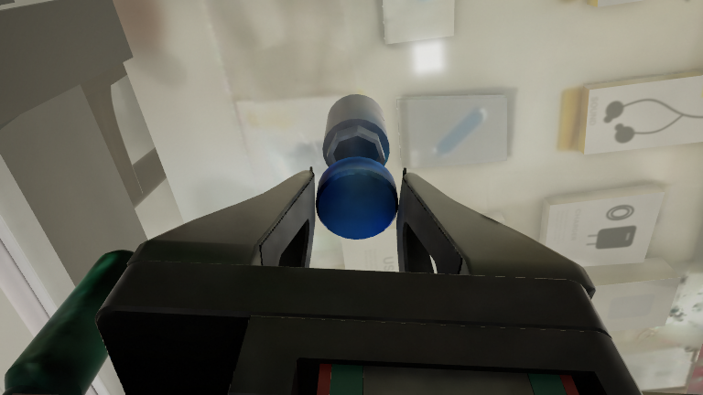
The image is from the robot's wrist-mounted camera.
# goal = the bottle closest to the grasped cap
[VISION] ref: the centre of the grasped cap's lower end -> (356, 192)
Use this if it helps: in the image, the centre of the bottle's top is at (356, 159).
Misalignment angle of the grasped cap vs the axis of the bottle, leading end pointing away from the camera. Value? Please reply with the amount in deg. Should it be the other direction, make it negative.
-1
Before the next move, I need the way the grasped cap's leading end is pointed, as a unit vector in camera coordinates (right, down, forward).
[0.00, -0.51, 0.86]
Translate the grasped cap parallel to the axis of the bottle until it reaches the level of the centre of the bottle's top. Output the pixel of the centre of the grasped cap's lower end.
(356, 169)
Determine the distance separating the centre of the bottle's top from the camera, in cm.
16.3 cm
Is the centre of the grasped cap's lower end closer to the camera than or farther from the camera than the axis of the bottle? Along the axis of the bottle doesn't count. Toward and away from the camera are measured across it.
farther
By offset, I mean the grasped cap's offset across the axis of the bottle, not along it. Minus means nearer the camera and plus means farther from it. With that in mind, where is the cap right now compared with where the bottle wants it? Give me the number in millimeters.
+4.0 mm
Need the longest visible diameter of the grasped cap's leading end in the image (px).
79
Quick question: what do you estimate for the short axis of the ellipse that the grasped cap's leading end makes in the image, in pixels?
68
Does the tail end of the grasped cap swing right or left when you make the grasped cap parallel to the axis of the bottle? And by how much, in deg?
0°
